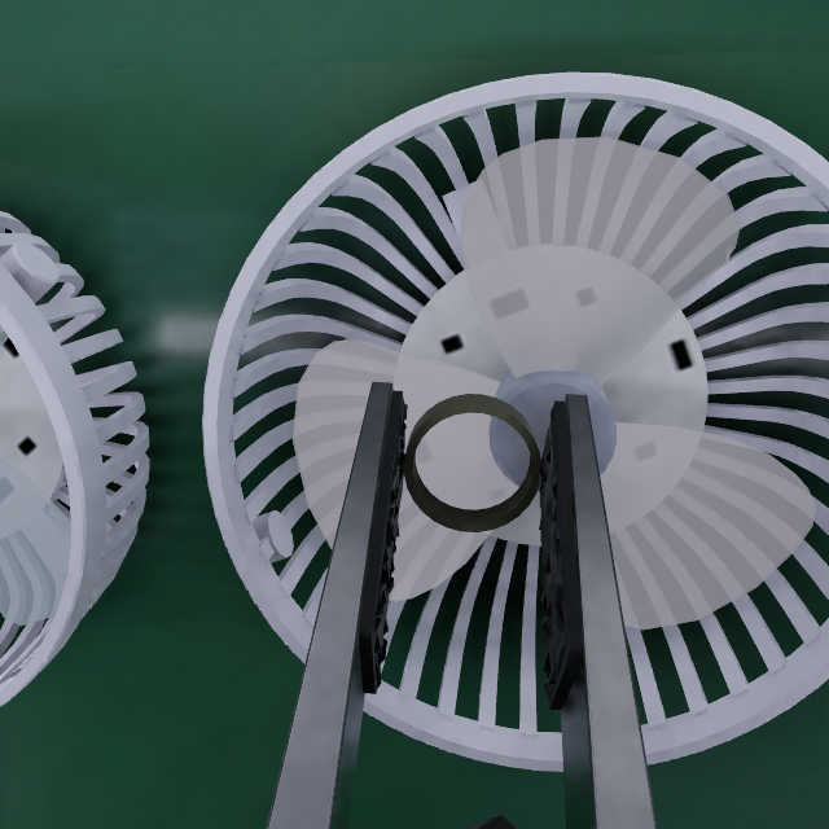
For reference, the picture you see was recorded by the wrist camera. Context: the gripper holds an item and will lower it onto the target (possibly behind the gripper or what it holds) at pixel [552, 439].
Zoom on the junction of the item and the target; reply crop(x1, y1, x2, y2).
crop(190, 190, 650, 650)
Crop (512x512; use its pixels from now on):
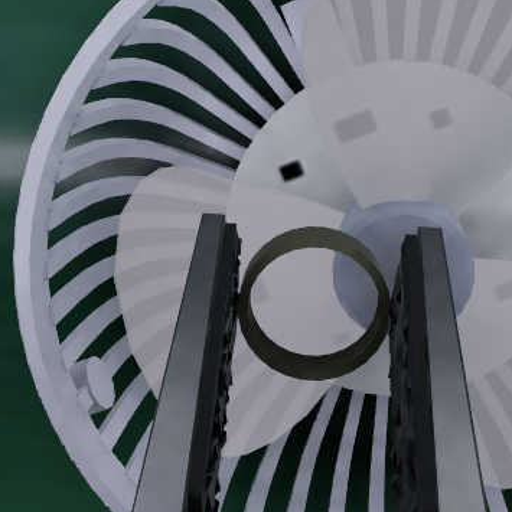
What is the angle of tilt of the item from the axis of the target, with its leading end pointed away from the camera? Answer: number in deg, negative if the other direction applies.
-1
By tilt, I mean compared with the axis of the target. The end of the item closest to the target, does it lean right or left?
It leans left.
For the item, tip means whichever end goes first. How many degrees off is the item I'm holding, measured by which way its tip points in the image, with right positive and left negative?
-4°
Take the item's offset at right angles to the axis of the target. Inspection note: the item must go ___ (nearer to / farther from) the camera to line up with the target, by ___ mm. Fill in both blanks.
Farther from, 1.8 mm
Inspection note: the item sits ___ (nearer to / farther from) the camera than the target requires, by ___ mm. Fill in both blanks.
Nearer to, 1.8 mm
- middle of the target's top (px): (403, 277)
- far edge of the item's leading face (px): (312, 364)
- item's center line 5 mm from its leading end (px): (313, 306)
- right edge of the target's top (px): (473, 279)
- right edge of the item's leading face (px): (388, 298)
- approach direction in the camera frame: [0.13, -0.28, 0.95]
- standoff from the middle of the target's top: 20.6 mm
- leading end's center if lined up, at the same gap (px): (406, 309)
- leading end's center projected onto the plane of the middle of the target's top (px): (319, 265)
